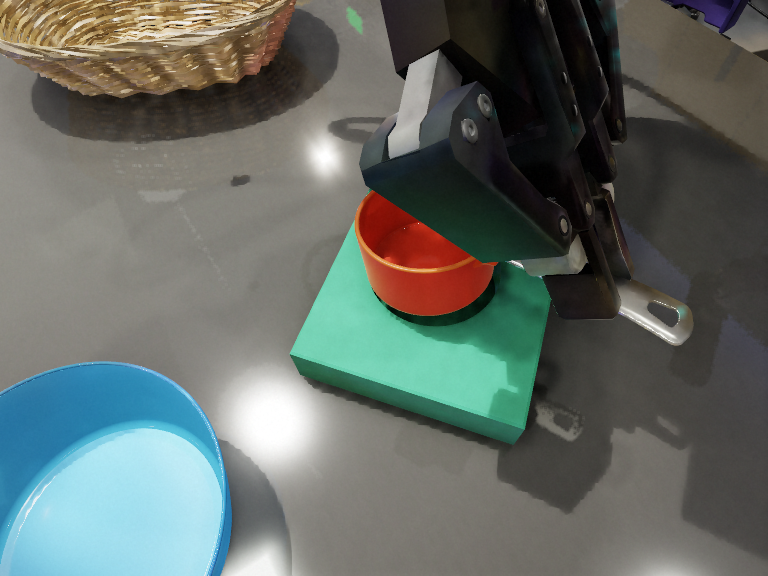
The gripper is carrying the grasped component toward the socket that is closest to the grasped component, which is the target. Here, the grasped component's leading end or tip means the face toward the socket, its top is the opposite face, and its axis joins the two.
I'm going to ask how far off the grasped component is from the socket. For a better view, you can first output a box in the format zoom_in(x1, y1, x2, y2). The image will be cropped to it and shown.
zoom_in(330, 150, 580, 400)
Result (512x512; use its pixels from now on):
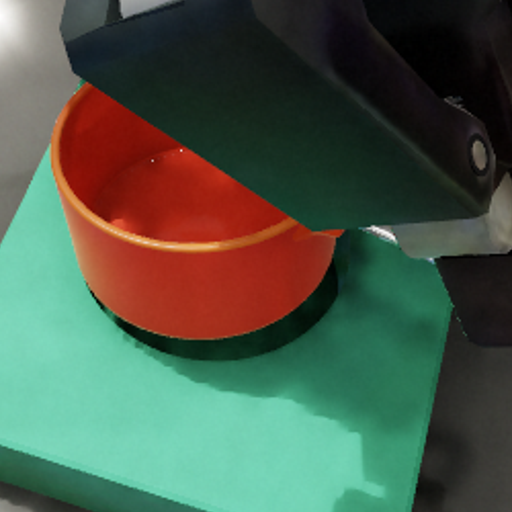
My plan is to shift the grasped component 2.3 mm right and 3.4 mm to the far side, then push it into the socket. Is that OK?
No. Tilt the grasped component's top 4° right and 8° to the near side, pivoting on its leading end. Then make that move, and push it straight in.
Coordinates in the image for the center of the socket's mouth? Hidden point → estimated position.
[211, 238]
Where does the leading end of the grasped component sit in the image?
[201, 240]
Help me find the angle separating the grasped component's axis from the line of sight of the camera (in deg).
42
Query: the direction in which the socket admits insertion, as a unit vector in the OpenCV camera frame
[0.05, 0.52, 0.85]
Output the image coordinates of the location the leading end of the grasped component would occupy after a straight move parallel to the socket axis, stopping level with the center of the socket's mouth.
[201, 249]
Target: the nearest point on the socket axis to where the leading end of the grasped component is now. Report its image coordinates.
[212, 228]
